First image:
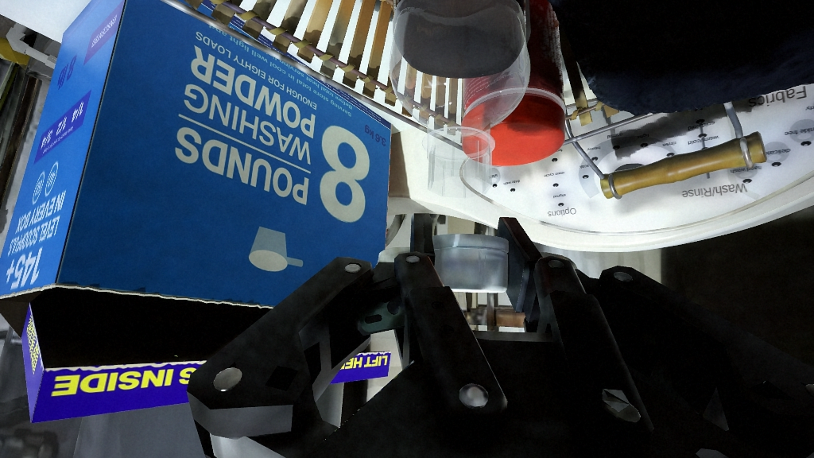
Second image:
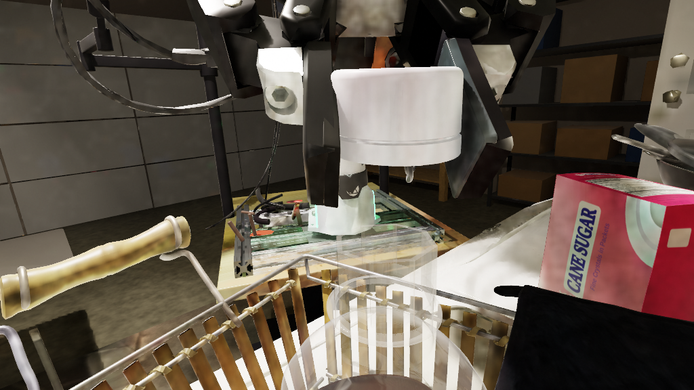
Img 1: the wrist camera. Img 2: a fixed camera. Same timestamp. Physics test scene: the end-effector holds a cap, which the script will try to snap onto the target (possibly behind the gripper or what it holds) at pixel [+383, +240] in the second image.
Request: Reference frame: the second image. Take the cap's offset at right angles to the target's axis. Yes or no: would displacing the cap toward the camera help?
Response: Yes
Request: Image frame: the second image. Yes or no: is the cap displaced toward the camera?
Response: No
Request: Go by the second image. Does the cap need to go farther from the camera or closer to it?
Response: Closer to the camera, by 3.9 mm.
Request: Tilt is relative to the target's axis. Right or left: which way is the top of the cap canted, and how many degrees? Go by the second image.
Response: Right, 2 degrees
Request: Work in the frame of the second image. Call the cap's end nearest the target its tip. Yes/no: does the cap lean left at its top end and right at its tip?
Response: no
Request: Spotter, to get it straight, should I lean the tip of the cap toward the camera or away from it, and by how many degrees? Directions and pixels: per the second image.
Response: Toward the camera, 4°
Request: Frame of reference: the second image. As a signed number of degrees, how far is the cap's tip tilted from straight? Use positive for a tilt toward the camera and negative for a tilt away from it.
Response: -4°
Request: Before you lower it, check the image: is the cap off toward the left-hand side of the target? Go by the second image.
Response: No
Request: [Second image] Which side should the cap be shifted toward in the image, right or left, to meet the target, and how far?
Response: Left, 2.8 mm
